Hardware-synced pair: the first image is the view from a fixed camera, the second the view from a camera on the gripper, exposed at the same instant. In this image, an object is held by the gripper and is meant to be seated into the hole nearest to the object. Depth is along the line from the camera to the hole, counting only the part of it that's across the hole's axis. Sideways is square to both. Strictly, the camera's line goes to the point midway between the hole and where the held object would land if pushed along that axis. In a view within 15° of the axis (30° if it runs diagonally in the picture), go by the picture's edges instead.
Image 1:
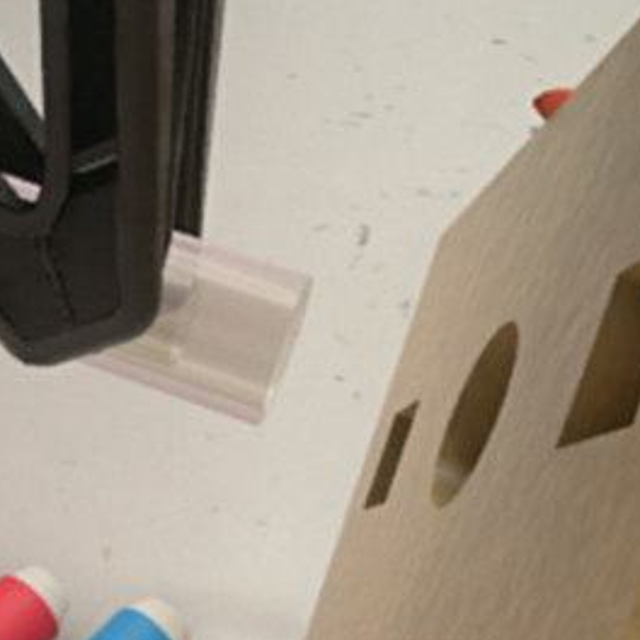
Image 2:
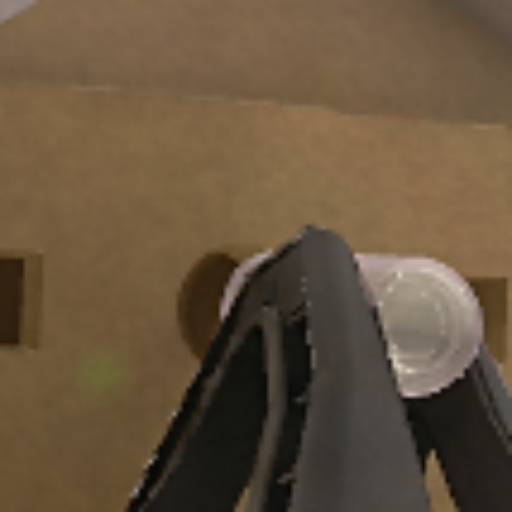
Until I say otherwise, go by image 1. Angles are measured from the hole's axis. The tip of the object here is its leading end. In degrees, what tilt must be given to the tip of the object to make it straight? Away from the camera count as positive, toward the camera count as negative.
+9°

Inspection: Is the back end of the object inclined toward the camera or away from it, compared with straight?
The back end is inclined 9° away from the camera.

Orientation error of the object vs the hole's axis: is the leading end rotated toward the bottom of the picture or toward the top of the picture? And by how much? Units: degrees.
Down, 1 degree

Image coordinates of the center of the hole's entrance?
(472, 417)

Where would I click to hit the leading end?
(285, 353)

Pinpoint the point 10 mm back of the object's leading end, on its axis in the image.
(192, 321)

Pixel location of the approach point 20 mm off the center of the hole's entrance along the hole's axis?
(285, 357)

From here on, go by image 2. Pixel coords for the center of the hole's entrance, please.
(242, 310)

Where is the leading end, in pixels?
(274, 309)

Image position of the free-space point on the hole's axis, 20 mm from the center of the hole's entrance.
(286, 309)

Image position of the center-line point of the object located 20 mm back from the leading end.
(350, 318)

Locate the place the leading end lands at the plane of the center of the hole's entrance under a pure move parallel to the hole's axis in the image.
(231, 310)

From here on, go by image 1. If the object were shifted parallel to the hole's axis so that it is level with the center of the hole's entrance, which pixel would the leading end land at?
(477, 414)
